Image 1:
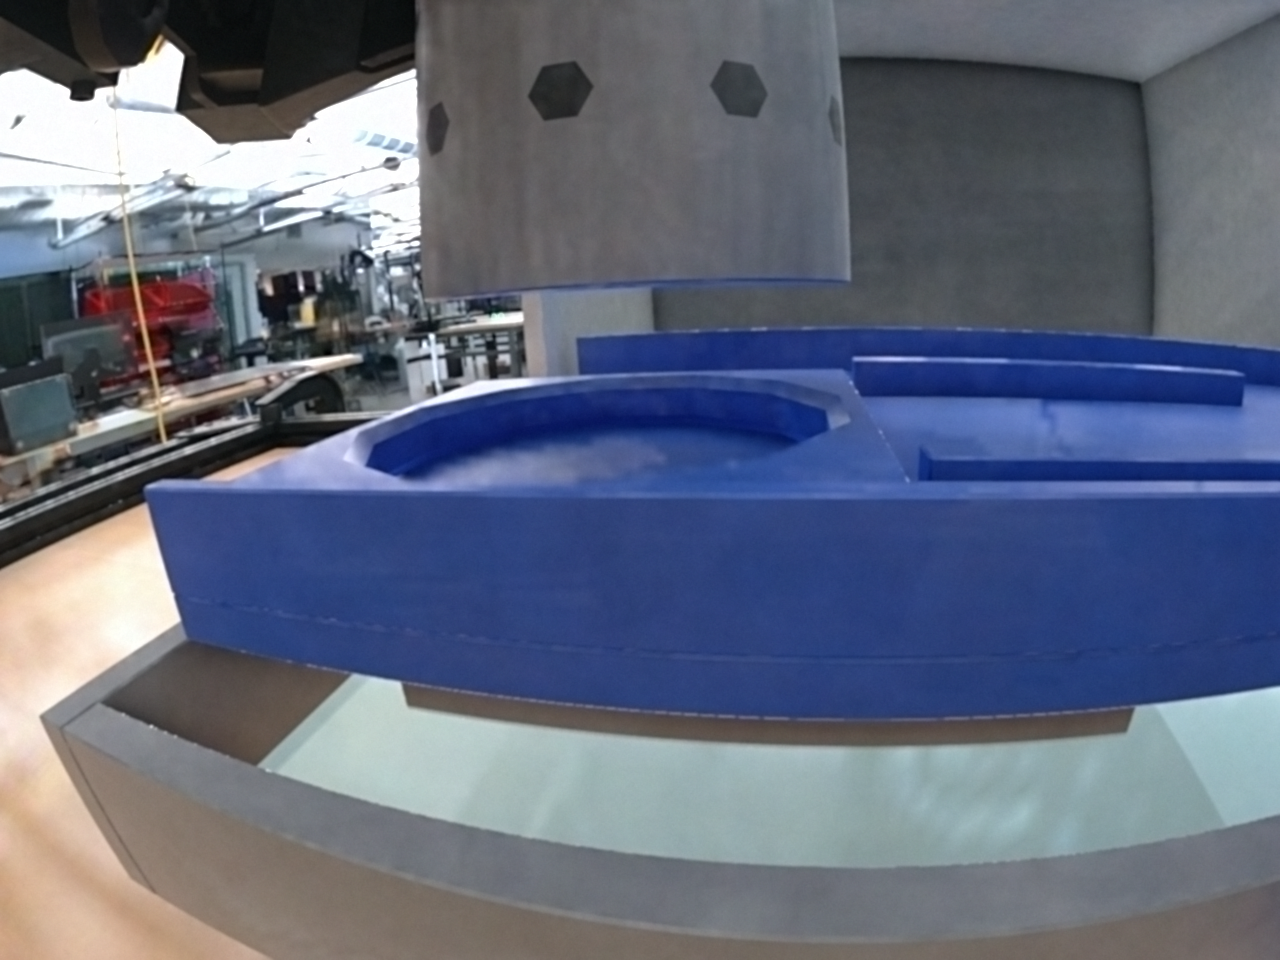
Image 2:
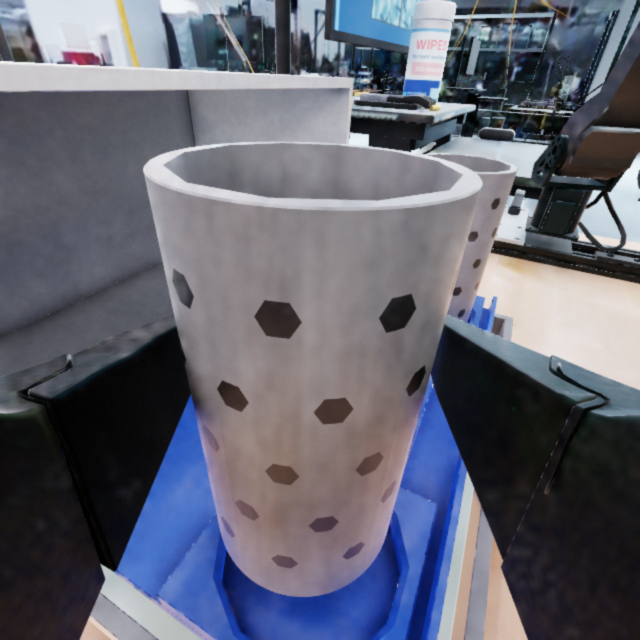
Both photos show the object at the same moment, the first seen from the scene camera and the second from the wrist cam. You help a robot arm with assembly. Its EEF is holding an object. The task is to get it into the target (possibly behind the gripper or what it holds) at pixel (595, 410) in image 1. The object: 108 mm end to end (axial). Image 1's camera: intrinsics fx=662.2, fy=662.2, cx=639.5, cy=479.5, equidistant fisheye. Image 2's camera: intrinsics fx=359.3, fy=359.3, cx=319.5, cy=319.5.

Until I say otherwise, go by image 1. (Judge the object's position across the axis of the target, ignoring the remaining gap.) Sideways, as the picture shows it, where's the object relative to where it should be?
Too far right
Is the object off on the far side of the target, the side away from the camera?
Yes
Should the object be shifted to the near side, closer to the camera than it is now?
Yes
